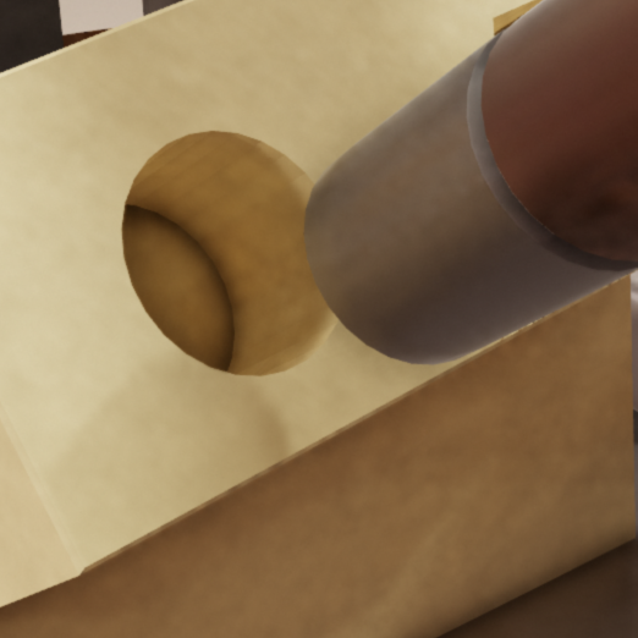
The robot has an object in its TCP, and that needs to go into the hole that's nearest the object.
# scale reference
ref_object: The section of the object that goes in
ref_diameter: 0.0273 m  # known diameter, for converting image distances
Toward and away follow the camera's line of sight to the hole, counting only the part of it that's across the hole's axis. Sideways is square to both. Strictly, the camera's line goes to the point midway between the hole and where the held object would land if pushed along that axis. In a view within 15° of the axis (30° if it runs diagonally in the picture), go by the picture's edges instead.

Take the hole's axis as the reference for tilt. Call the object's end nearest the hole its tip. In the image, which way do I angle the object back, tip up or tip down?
Tip up

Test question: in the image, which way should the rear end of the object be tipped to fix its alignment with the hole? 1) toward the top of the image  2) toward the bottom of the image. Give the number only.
2

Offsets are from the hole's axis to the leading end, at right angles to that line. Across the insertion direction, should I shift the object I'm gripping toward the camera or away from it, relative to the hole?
I should shift it toward the camera.

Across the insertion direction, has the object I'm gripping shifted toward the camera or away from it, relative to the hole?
It has shifted away from the camera.
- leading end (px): (398,257)
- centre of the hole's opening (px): (236,251)
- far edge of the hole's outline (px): (327,201)
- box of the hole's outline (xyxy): [123, 131, 346, 375]
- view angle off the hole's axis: 35°
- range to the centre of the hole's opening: 27.2 cm
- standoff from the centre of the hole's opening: 18.1 mm
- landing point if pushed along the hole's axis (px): (315,301)
